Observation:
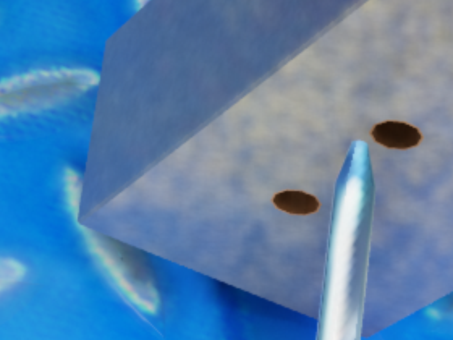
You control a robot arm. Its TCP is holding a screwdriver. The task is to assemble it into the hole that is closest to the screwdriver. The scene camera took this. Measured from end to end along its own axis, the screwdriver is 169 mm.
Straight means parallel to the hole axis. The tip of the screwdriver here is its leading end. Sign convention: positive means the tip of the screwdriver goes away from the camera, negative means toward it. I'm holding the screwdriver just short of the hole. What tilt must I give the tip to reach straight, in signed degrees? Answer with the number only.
10.1
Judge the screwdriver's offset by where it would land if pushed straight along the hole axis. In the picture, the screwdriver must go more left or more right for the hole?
More right
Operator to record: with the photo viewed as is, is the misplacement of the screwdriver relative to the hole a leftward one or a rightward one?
Leftward
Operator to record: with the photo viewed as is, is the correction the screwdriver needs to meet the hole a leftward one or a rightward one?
Rightward
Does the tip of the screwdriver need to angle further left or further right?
Further left
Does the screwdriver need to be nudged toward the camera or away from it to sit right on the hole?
Away from it
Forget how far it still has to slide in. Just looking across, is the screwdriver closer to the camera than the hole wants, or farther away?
closer
